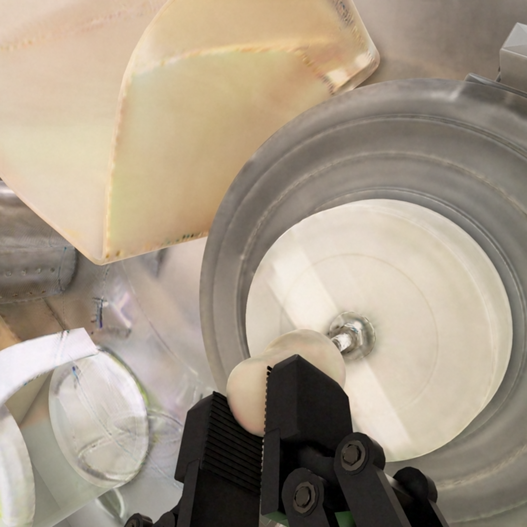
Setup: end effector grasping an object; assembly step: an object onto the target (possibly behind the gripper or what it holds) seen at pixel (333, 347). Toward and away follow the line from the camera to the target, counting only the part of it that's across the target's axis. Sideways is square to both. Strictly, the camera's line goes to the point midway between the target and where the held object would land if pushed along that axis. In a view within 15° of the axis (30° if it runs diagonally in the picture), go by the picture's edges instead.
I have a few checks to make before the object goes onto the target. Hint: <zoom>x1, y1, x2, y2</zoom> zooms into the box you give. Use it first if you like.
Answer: <zoom>240, 310, 390, 460</zoom>
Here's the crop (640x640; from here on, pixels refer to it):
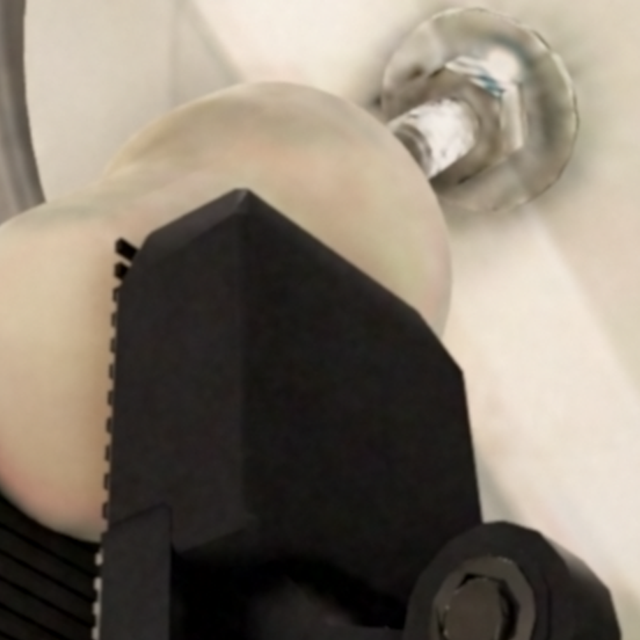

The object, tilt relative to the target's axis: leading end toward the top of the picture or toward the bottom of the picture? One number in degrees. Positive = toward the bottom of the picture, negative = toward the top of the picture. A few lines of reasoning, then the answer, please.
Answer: Leading end at (291, 251)
20 mm back along its center line: (135, 343)
If it were straight, that would be at (135, 349)
The difference has a component of 5.5 px toward the top of the picture
At about 18.8 px/mm, that's 5.5 / 18.8 = 0.3 mm
Its back end leans asin(0.3 / 20) = 1° that way, so its leading end points toward the bottom of the picture
=> 1

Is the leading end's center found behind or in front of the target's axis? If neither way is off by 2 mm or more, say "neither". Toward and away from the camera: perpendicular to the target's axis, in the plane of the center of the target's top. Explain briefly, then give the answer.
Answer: Leading end at (291, 251), target at (397, 158)
Gap along the axis ≈ 14.2 mm
Pushed straight on, it lands at (378, 196)
Its miss has a component of 36.4 px away from the viewer
Scale that way ≈ 12.89 px/mm
Offset = 36.4 / 12.89 = 2.8 mm
=> Behind

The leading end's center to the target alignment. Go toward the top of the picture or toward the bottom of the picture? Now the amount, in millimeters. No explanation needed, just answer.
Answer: 1.6 mm up

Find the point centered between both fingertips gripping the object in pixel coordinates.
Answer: (108, 304)

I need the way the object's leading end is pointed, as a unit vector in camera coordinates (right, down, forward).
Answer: [0.51, -0.06, 0.86]
